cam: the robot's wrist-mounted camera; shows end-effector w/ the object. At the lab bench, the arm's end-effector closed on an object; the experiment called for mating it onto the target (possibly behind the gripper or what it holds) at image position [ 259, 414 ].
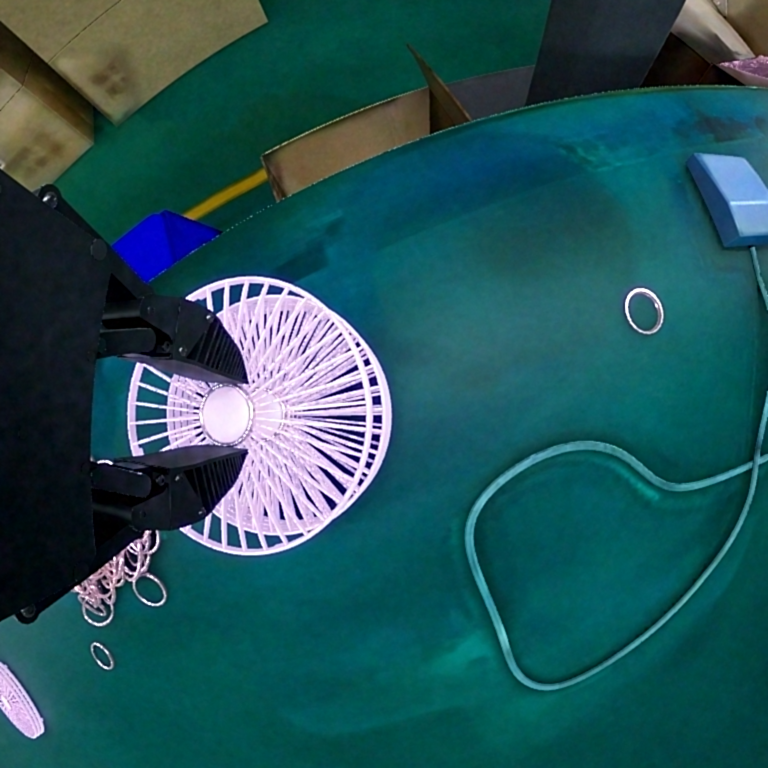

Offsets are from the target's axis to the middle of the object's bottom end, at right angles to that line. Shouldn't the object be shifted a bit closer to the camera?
Yes

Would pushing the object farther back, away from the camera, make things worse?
Yes
